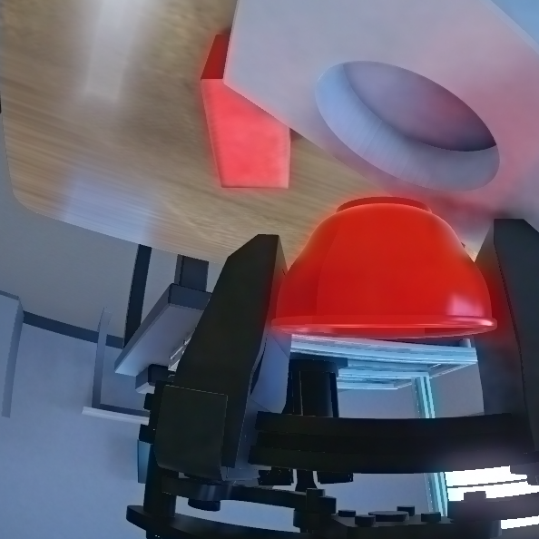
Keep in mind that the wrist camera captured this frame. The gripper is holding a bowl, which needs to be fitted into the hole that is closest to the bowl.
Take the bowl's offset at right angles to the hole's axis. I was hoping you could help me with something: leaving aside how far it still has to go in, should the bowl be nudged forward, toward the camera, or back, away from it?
forward

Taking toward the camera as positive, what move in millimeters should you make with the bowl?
19 mm

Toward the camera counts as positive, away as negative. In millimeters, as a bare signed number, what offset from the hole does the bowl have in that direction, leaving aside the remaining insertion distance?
-19

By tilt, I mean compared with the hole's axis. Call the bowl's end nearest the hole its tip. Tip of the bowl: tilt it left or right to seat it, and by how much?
Right by 25°

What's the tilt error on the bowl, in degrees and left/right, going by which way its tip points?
25° left

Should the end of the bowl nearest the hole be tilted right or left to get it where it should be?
right
